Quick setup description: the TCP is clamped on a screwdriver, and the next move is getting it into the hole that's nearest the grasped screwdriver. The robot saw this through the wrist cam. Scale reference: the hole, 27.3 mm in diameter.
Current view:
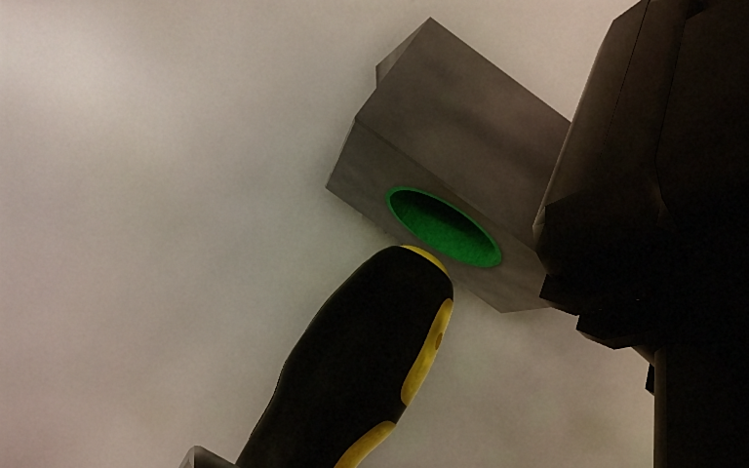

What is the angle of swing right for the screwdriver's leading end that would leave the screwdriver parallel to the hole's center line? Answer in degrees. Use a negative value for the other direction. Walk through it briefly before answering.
Leading end at (428, 255)
30 mm back along its center line: (351, 373)
If it were straight, that would be at (352, 374)
The difference has a component of 0.8 px left
At about 4.94 px/mm, that's 0.8 / 4.94 = 0.2 mm
Its tail end leans asin(0.2 / 30) = 0° that way
Answer: 0

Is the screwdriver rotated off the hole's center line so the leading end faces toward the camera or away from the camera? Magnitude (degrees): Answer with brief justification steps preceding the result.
If it were straight, the screwdriver would be seen about 72° from end-on
It's seen about 73° from end-on
Its tail end leans 73 - 72 = 1° away from the camera, so its leading end points toward the camera
Answer: 1° toward

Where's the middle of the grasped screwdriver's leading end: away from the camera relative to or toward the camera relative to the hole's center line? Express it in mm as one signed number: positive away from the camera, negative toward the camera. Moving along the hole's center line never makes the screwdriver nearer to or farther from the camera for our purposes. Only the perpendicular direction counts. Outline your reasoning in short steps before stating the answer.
Leading end at (428, 255), hole at (441, 228)
Gap along the axis ≈ 7.9 mm
Pushed straight in, it lands at (446, 227)
Its miss has a component of 4.0 px toward the camera
Scale that way ≈ 1.59 px/mm
Offset = 4.0 / 1.59 = 2.5 mm
Answer: -2.5

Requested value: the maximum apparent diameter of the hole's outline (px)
122

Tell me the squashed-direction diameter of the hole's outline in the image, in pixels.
43

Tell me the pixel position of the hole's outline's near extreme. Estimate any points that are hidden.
(454, 208)

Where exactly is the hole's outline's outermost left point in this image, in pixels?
(390, 196)

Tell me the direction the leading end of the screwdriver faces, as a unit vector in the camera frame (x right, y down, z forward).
[0.55, -0.79, 0.27]
